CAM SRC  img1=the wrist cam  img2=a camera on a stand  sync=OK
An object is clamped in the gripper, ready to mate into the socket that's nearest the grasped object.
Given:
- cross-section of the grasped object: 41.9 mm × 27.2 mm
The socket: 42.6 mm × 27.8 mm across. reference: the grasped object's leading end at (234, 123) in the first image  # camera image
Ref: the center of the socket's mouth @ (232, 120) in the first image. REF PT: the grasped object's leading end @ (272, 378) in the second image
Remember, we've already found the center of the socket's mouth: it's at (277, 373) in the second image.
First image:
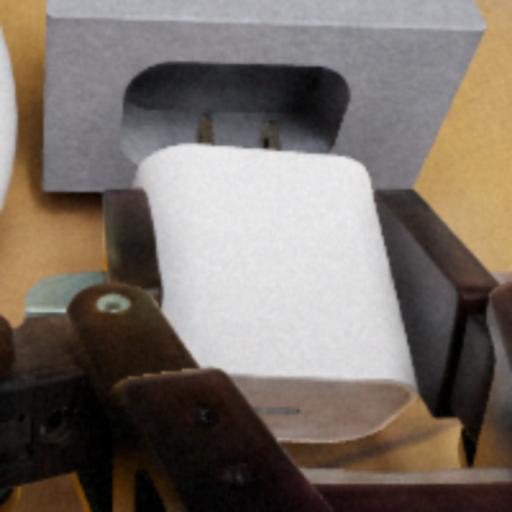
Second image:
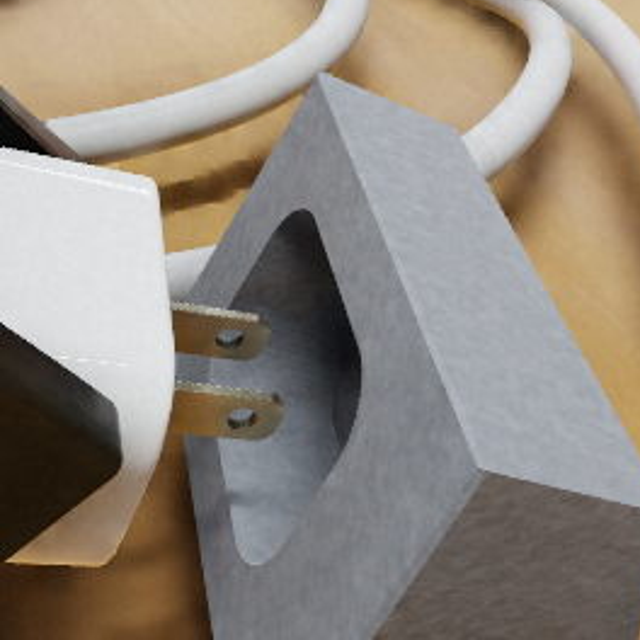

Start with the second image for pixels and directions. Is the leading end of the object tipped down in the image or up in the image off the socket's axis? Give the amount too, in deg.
Up, 7°

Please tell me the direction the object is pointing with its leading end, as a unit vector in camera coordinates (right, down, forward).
[0.82, 0.21, 0.53]

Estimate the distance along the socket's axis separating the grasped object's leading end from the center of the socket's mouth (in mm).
0 mm

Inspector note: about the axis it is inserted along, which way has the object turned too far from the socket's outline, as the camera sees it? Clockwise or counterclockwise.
clockwise

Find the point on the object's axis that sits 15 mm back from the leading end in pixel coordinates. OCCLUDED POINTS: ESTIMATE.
(138, 361)

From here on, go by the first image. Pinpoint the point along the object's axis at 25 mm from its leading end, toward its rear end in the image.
(250, 234)

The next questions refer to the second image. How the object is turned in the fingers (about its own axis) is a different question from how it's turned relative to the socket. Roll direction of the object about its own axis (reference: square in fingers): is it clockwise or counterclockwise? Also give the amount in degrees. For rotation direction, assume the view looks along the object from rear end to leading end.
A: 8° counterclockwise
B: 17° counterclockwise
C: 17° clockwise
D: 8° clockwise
D

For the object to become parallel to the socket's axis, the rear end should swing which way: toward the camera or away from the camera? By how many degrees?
Toward, 4°

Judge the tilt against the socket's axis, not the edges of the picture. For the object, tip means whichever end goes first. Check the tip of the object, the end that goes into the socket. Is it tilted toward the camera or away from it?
Toward the camera

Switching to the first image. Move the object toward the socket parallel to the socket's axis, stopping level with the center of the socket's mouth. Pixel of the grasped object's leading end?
(234, 122)

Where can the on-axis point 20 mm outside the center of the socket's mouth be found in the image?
(246, 197)

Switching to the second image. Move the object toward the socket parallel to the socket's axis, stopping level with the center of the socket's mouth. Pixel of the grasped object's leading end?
(275, 379)

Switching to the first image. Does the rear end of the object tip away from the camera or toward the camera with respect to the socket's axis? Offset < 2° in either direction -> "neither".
Away

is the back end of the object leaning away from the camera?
yes
